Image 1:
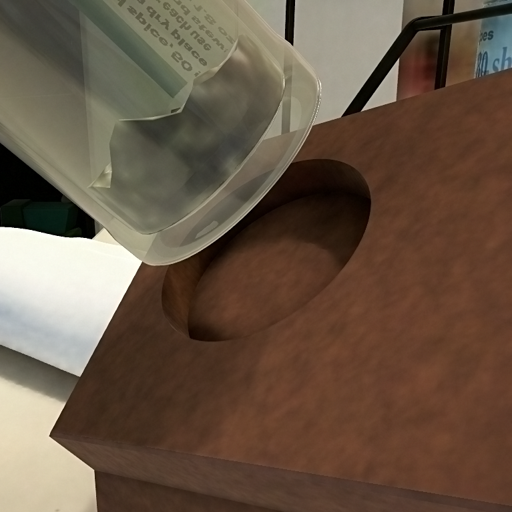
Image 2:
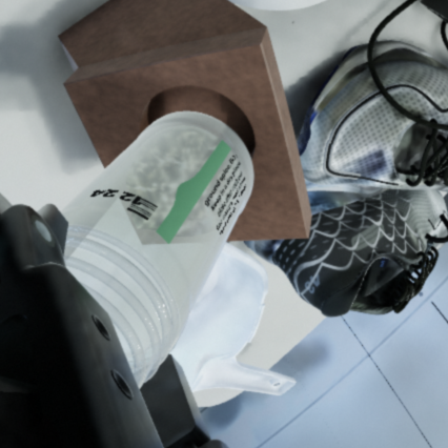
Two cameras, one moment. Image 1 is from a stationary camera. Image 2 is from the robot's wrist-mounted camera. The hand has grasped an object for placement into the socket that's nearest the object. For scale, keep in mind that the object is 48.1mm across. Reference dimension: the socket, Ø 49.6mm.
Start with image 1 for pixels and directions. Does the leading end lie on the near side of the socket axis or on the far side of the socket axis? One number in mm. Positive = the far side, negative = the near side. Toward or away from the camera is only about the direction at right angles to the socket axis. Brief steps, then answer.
Image 1: leading end at (225, 171), socket at (256, 245)
Image 2: leading end at (194, 168), socket at (196, 138)
Let g be the gap along the axis, d the offset away from image 1's camera, and s the offset to the right in image 1
s ≈ 4.2 mm
In image 1 it looks 15.2 mm out along the axis: 0.83 g + 0.56 d - 0.01 s = 15.2
In image 2 it looks 10.8 mm out along the axis: 0.6 g - 0.8 d + 0.09 s = 10.8
Solving: g = 18.0 mm, d = 0.5 mm
=> 0.5

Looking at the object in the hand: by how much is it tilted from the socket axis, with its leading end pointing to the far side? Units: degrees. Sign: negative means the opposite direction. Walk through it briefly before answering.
If it were straight, the object would be seen about 62° from end-on
It's seen about 70° from end-on
Its rear end leans 70 - 62 = 8° to the far side, so its leading end points to the near side
=> -8

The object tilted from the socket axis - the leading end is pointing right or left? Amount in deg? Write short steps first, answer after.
Leading end at (225, 171)
30 mm back along its center line: (111, 66)
If it were straight, that would be at (132, 51)
The difference has a component of 25.3 px left
At about 5.8 px/mm, that's 25.3 / 5.8 = 4.4 mm
Its rear end leans asin(4.4 / 30) = 8° that way, so its leading end points right
=> right, 8 degrees
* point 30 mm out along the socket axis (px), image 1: (173, 143)
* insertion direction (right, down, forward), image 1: [0.63, 0.59, 0.50]
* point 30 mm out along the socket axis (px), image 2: (176, 182)
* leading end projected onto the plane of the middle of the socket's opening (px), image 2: (205, 142)
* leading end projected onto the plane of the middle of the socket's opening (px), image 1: (271, 232)
